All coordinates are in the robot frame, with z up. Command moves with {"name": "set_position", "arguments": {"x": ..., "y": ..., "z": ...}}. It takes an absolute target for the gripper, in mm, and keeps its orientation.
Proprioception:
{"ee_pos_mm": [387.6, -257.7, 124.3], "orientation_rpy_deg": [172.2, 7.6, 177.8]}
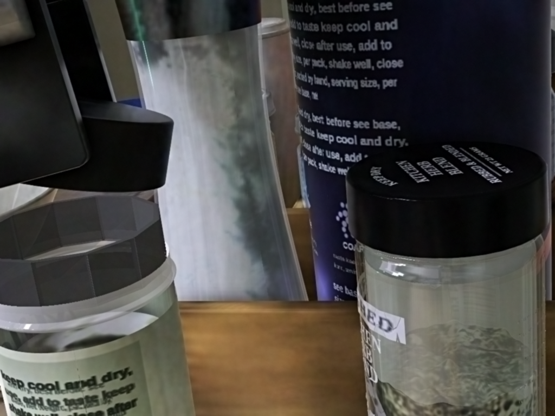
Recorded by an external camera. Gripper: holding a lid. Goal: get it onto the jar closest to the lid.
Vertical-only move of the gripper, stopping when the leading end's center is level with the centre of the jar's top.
{"name": "set_position", "arguments": {"x": 387.6, "y": -257.7, "z": 110.5}}
